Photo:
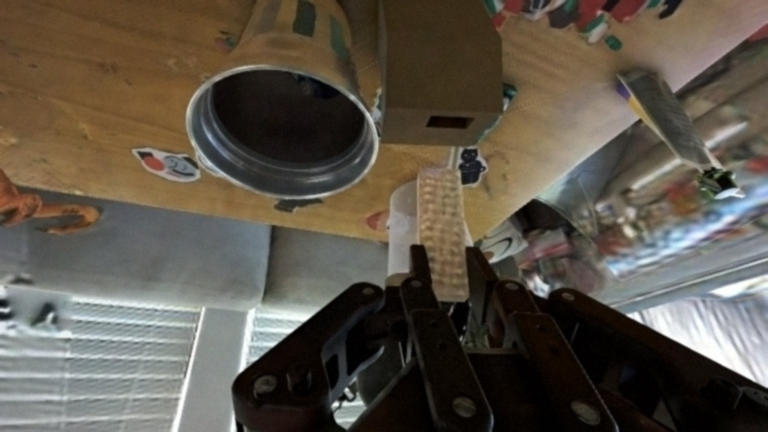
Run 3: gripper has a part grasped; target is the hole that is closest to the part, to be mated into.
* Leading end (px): (437, 175)
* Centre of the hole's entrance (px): (449, 122)
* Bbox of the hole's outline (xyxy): [425, 115, 475, 128]
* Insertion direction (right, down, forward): [0.02, -0.99, 0.12]
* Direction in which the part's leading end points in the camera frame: [0.04, -0.89, 0.45]
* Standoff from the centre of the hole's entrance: 32.8 mm
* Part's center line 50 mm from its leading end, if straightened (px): (437, 257)
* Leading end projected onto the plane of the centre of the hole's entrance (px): (437, 123)
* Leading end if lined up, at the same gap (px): (449, 174)

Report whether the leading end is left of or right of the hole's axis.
Left

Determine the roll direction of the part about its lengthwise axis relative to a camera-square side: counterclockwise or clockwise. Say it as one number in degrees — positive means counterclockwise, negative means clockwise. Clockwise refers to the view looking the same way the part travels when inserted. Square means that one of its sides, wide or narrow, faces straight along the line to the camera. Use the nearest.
-9

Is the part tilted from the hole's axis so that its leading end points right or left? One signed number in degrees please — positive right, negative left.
-2

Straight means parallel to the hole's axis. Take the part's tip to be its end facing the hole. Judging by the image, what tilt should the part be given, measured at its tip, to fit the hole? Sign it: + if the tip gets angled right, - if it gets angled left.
2°

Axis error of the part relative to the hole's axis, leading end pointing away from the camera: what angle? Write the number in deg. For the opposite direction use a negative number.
+20

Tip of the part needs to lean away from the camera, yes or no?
No

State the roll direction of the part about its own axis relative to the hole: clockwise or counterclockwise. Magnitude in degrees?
Counterclockwise, 5°

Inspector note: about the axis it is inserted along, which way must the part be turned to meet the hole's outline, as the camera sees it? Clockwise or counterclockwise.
clockwise

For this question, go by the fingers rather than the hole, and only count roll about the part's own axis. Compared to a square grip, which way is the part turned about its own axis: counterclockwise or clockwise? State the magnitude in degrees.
Counterclockwise, 1°

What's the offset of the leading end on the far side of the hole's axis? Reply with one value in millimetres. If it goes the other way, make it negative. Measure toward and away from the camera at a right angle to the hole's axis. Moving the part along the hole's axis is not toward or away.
+0.5
